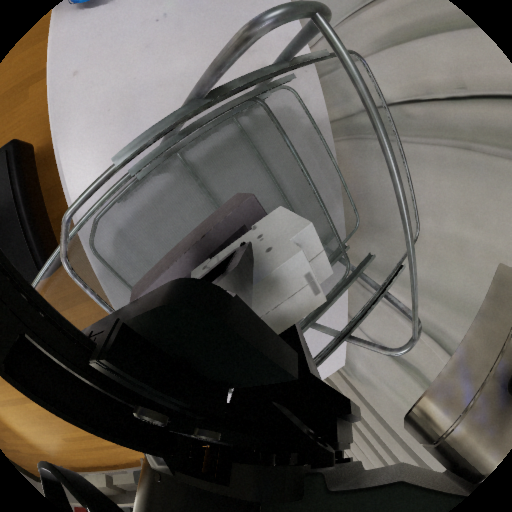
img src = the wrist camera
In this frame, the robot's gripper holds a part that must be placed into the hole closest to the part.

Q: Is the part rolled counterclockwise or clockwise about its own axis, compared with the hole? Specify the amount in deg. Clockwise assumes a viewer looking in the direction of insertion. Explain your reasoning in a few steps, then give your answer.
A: Across its leading end, its midline runs from (205,288) to (293,226)
Matched to the hole, that would run from (205,288) to (293,227)
So it's rolled about 0°
So: 0 deg
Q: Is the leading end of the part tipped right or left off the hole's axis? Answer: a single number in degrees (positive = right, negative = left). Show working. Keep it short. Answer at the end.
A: Leading end at (248,258)
50 mm back along its center line: (269,310)
If it were straight, that would be at (291,292)
The difference has a component of 20.3 px left
At about 2.07 px/mm, that's 20.3 / 2.07 = 9.8 mm
Its back end leans asin(9.8 / 50) = 11° that way, so its leading end points right
So: +11
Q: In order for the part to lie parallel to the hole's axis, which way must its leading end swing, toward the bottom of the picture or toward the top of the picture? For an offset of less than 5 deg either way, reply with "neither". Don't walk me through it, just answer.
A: Down
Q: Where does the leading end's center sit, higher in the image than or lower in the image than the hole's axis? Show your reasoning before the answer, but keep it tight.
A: Leading end at (248,258), hole at (218,282)
Gap along the axis ≈ 10.8 mm
Pushed straight in, it lands at (241,253)
Its miss has a component of 24.8 px toward the top of the picture
Scale that way ≈ 1.41 px/mm
Offset = 24.8 / 1.41 = 17.6 mm
So: Higher
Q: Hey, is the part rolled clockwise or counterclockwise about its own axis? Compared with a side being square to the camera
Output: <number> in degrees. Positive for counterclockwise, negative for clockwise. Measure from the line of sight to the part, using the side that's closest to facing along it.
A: +15
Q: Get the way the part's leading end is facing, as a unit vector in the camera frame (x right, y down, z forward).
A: [-0.22, -0.44, 0.87]
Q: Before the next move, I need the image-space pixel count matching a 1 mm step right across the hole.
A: 1.5
